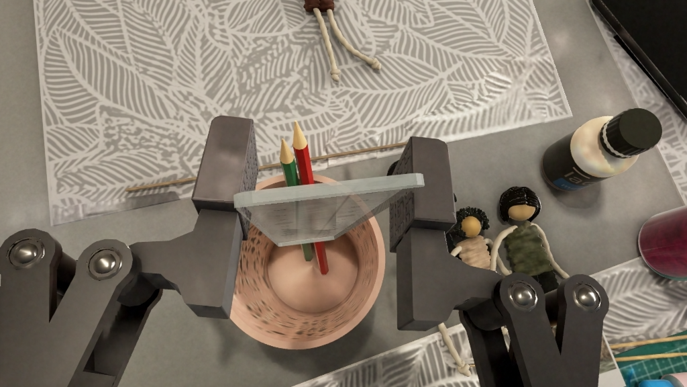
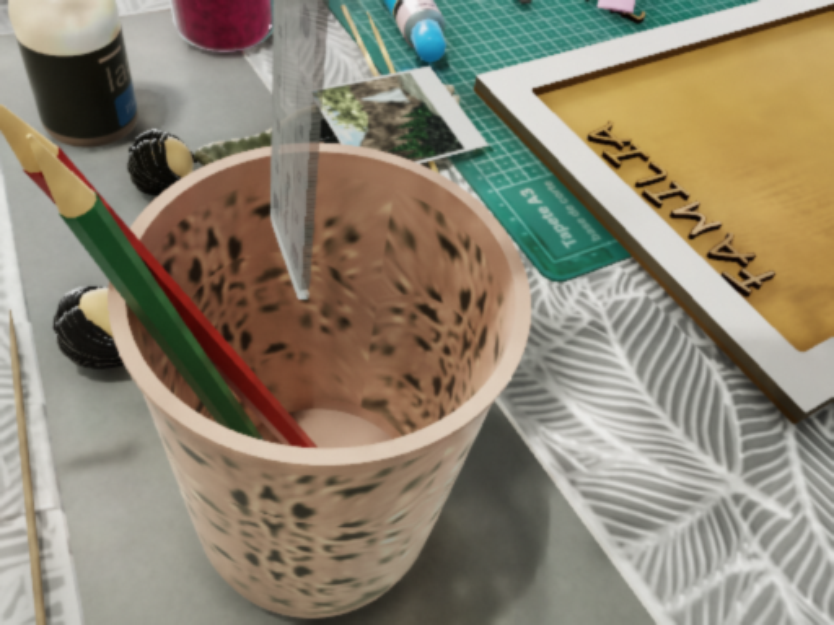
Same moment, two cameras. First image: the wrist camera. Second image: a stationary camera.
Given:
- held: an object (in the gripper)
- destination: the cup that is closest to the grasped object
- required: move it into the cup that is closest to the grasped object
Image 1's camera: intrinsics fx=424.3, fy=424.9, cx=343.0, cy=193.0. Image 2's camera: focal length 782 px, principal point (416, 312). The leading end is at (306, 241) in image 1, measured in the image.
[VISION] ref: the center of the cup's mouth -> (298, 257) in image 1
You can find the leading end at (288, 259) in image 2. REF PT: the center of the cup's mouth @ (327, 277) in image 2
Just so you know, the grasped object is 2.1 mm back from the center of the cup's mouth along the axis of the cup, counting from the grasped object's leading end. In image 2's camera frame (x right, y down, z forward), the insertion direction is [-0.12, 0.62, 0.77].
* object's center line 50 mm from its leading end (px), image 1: (309, 235)
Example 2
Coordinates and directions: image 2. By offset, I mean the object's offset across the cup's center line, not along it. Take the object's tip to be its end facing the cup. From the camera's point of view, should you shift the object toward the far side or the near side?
The near side
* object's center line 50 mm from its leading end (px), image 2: (296, 49)
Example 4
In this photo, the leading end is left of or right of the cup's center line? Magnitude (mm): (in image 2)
left, 8.7 mm
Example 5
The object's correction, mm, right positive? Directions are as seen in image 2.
8.7 mm
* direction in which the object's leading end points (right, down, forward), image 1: [-0.11, 0.16, 0.98]
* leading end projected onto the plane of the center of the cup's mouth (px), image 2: (288, 265)
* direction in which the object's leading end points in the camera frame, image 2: [-0.14, 0.70, 0.70]
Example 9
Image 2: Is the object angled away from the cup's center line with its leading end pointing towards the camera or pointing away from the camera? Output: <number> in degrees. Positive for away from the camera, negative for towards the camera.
-6
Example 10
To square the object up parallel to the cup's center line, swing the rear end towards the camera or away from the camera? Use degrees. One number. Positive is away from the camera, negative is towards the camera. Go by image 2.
-6
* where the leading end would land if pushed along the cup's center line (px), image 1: (306, 241)
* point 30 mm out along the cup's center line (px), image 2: (332, 176)
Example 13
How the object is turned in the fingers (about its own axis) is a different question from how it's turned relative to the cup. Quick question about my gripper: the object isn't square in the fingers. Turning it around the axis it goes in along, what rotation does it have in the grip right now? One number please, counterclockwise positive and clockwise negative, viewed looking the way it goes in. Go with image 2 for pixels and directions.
12°
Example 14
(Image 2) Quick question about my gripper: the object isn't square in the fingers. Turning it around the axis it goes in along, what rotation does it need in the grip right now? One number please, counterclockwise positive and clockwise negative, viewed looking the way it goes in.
-12°
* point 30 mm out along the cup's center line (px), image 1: (291, 253)
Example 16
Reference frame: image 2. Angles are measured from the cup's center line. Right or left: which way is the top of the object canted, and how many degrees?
Right, 2 degrees
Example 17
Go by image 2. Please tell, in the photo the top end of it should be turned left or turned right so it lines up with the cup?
left
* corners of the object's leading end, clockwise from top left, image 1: (279, 243), (332, 236), (333, 239), (279, 246)
